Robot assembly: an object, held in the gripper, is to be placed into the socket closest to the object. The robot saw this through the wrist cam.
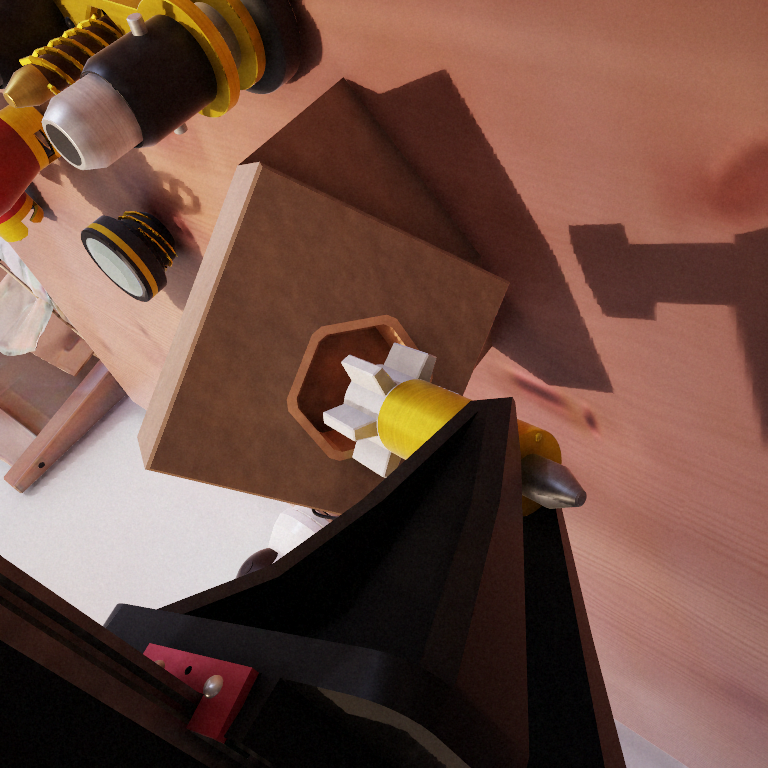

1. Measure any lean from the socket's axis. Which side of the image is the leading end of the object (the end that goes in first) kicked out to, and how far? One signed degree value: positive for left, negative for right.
8.8°

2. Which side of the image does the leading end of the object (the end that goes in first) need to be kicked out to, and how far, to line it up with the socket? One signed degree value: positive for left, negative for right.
-8.8°
